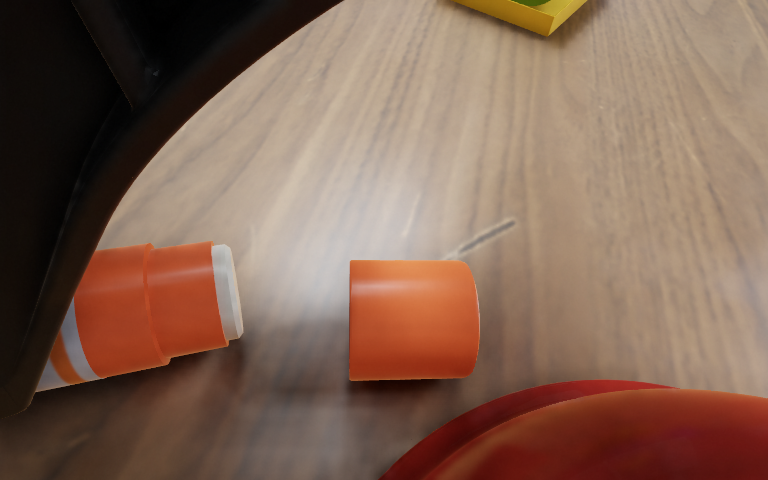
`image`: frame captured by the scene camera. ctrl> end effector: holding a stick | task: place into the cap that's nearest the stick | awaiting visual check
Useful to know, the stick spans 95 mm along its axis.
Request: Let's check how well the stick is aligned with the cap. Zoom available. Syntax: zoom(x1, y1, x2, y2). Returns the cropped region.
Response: zoom(0, 30, 450, 480)
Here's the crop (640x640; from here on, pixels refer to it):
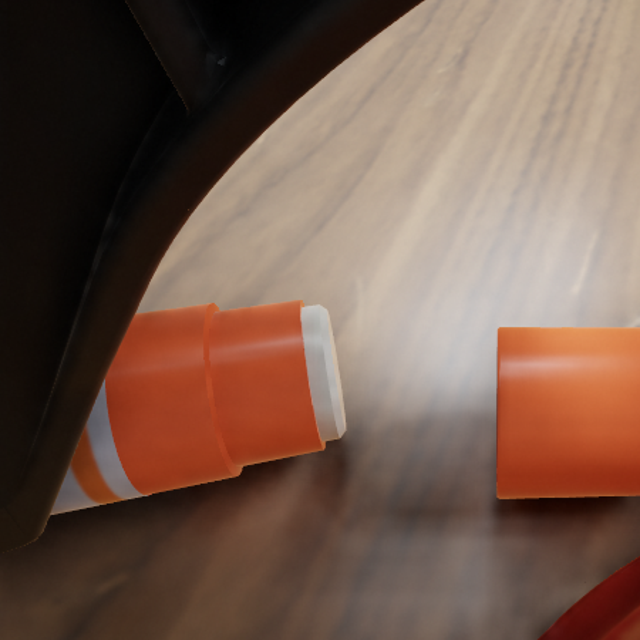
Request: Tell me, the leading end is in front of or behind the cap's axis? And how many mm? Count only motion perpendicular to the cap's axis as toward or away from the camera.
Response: Hard to tell from this view: probably between 24.0 mm in front and 6.0 mm behind. I'd look again from closer, or from another side.
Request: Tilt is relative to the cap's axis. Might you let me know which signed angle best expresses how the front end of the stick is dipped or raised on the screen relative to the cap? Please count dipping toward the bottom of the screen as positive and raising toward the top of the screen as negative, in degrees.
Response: -10.1°
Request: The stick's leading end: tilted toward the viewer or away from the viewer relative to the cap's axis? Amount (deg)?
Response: Away, 10.3°
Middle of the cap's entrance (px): (497, 411)
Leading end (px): (336, 370)
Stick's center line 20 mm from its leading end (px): (196, 394)
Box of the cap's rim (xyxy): [496, 334, 497, 490]
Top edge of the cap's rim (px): (497, 334)
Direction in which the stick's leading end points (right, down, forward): [0.95, -0.15, 0.27]
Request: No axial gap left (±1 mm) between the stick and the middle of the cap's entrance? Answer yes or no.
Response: No
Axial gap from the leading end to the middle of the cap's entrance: 24.8 mm
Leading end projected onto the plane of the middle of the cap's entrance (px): (497, 369)
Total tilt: 14.4°
